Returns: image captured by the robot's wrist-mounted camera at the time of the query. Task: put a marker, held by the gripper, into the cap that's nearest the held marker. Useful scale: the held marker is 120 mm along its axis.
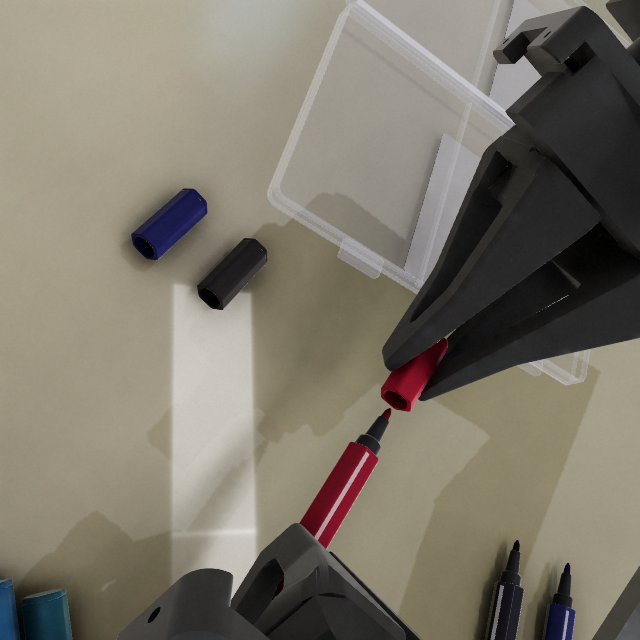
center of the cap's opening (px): [395, 400]
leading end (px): [390, 408]
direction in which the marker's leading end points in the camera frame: [0.51, -0.69, 0.51]
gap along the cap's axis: 2.4 mm
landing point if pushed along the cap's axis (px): [394, 402]
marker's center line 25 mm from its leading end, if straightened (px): [349, 473]
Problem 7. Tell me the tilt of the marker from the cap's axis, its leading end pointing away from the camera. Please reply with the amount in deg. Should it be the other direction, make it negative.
+1
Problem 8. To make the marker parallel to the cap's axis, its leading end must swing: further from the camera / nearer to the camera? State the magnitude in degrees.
1° nearer
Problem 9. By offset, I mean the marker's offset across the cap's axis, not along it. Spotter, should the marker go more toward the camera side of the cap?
Yes
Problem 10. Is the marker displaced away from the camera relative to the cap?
Yes
